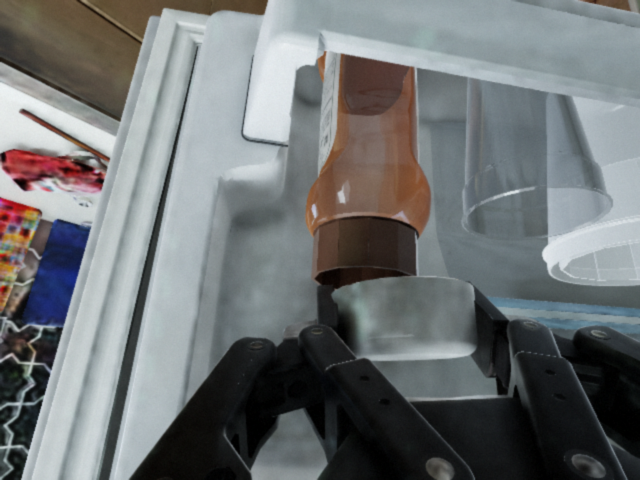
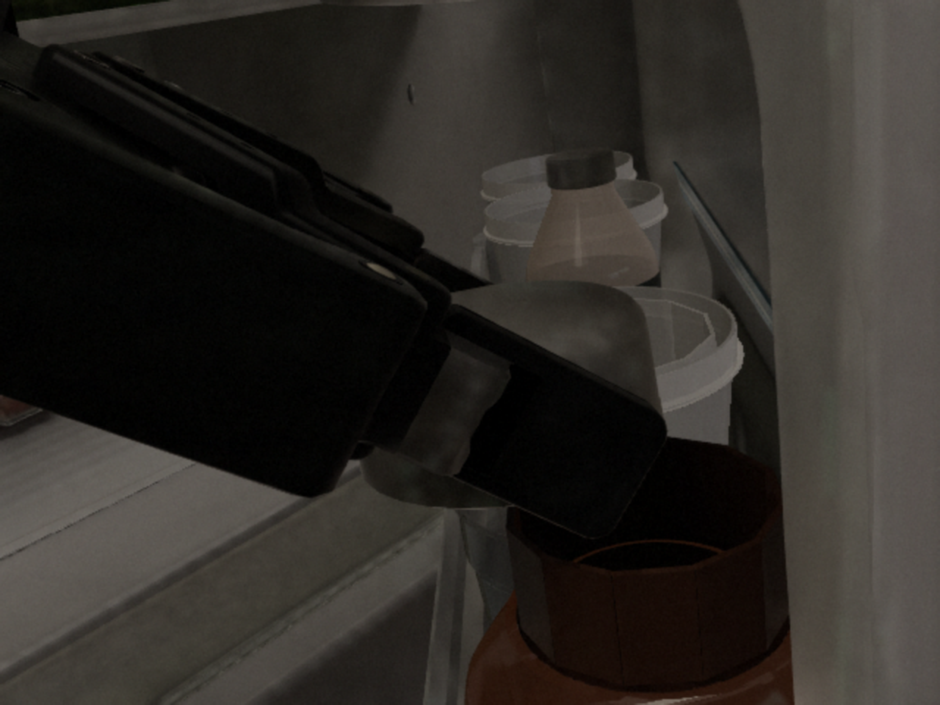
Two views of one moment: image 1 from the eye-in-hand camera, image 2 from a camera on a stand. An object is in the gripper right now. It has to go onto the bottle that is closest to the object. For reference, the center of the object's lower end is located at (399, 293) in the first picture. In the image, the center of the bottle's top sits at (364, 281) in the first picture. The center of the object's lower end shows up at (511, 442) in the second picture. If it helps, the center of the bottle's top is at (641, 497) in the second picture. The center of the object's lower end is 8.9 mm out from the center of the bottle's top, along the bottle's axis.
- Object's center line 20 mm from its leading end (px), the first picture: (404, 346)
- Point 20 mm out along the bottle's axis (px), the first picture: (363, 326)
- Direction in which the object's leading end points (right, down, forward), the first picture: [-0.01, -0.94, 0.34]
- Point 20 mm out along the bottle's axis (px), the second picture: (632, 390)
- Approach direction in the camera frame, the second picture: [0.13, 0.93, 0.34]
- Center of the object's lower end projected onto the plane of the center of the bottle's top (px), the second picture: (517, 486)
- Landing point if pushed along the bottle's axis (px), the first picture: (399, 271)
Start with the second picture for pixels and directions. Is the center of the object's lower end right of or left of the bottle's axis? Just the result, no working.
Left
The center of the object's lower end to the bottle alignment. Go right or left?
Right
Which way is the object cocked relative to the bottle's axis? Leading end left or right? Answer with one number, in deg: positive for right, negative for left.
1
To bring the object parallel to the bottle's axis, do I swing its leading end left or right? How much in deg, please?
Left, 1°
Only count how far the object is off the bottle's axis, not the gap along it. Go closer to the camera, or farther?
Closer.
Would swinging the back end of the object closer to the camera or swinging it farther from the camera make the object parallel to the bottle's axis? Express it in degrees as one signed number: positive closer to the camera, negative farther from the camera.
4
